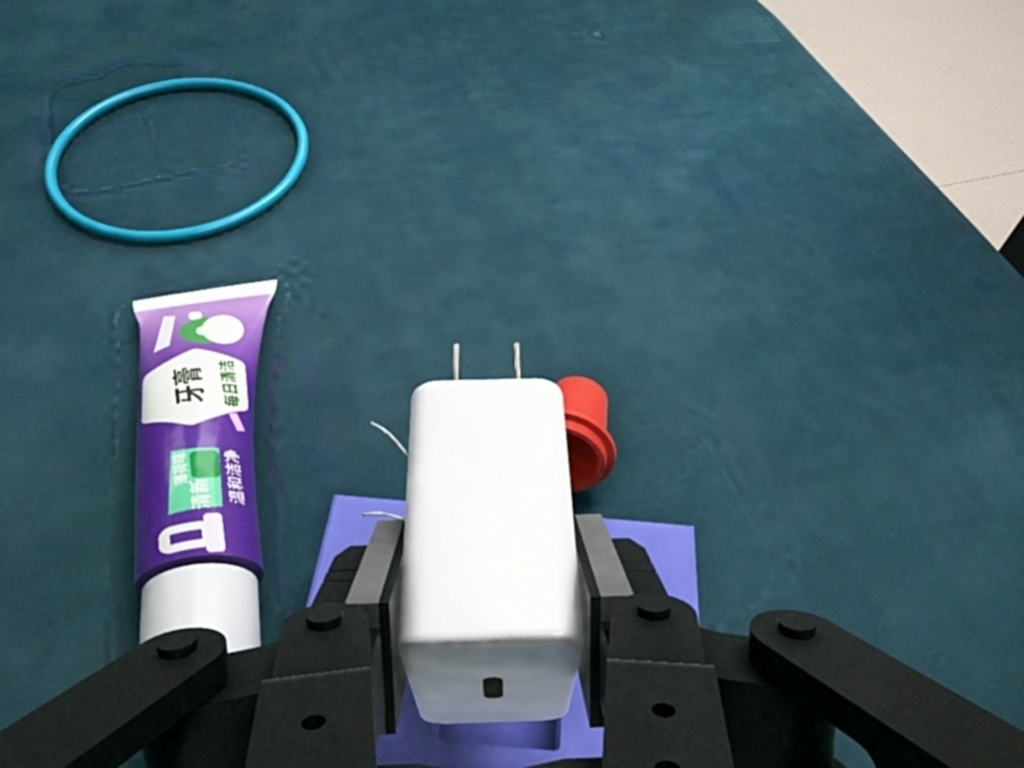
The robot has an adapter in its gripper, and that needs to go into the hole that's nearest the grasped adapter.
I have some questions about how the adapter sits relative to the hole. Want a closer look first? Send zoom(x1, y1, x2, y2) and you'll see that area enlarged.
zoom(300, 338, 730, 768)
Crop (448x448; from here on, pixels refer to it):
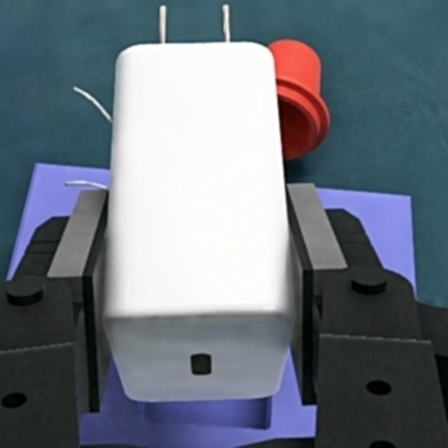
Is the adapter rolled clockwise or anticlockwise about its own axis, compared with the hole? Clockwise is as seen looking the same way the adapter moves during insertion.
Anticlockwise
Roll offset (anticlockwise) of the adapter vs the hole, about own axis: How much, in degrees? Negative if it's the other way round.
+7
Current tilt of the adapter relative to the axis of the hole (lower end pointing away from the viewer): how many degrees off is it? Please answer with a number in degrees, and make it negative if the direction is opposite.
0
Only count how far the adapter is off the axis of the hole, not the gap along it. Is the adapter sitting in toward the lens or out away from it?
in
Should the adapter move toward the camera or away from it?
away
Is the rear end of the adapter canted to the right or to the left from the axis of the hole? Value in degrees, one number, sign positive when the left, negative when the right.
+1
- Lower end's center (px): (200, 276)
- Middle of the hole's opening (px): (213, 311)
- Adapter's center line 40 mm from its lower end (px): (197, 189)
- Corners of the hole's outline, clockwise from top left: (164, 210), (280, 220), (270, 430), (135, 417)
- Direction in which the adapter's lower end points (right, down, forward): [-0.01, 0.60, 0.80]
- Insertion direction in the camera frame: [-0.02, 0.60, 0.80]
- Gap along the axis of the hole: 34.6 mm
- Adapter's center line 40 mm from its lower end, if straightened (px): (200, 190)
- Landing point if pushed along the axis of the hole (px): (200, 328)
